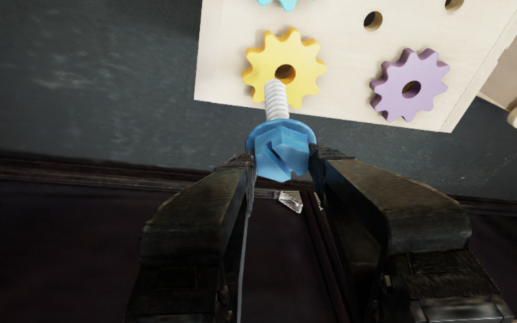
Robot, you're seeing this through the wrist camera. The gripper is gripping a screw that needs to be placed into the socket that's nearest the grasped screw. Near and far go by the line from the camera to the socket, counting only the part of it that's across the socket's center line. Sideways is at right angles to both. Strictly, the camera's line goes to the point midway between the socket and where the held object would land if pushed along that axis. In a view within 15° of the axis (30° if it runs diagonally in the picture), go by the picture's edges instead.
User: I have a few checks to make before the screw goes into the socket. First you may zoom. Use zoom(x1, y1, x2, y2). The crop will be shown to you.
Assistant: zoom(210, 30, 320, 140)
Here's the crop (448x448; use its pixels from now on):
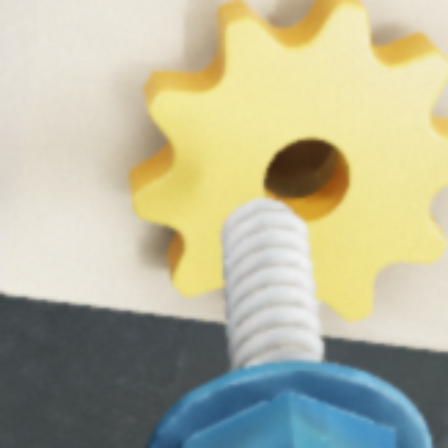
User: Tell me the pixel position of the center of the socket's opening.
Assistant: (307, 181)
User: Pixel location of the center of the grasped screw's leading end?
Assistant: (259, 230)
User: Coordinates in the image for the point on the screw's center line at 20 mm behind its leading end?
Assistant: (267, 321)
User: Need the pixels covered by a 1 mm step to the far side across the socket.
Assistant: 6.0
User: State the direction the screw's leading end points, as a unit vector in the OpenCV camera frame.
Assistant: [-0.03, -0.76, 0.65]
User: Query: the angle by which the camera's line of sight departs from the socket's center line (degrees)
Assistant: 25
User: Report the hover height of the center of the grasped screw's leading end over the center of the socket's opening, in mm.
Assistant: 17
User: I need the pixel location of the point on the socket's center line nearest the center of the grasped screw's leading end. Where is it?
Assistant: (329, 229)
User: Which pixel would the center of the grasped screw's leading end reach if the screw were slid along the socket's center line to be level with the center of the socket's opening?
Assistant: (241, 181)
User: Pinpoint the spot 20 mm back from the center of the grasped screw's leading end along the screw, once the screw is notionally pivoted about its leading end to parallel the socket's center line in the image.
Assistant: (282, 295)
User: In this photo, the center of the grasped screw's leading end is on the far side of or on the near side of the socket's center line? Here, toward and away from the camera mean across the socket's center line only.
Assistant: near side
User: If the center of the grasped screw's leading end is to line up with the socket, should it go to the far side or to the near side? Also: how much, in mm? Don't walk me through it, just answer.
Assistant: 4 mm to the far side
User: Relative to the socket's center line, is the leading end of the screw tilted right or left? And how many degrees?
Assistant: 9° right
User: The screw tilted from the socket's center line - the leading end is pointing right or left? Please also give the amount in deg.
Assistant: 9° right
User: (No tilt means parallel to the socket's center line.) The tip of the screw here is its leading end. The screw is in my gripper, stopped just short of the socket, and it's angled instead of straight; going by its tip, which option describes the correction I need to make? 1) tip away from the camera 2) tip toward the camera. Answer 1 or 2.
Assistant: 1
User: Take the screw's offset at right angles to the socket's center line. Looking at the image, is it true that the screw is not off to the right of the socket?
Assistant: Yes
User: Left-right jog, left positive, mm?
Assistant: -9 mm
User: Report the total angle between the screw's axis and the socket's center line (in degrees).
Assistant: 13
